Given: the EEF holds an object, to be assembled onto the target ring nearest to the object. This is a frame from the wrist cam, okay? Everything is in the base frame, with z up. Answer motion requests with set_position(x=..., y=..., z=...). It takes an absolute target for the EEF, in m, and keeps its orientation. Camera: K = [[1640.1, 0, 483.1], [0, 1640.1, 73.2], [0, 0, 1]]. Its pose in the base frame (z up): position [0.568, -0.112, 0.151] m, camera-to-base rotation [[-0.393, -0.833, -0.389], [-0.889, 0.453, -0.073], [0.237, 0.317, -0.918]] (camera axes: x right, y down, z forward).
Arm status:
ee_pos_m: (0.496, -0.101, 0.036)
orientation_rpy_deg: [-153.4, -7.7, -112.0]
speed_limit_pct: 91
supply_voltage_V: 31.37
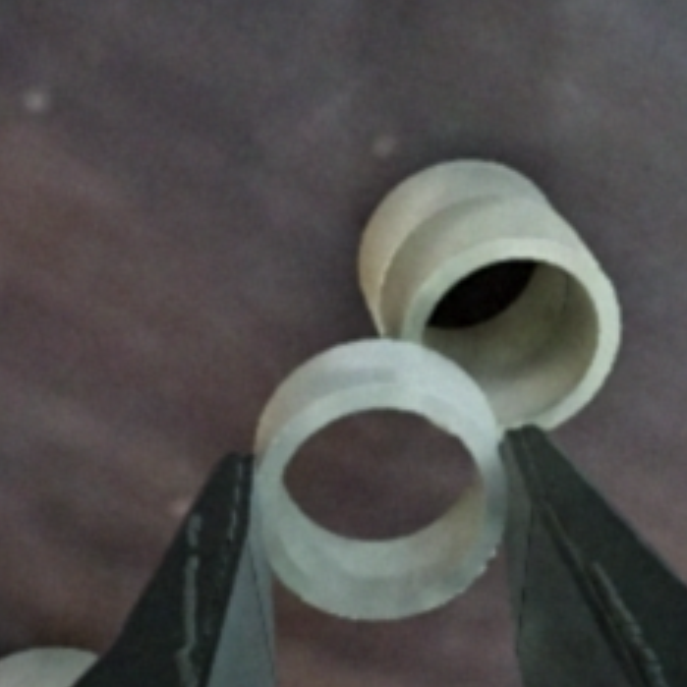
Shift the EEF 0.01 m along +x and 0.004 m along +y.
set_position(x=0.506, y=-0.097, z=0.036)
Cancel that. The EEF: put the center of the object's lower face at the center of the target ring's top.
set_position(x=0.495, y=-0.116, z=0.029)
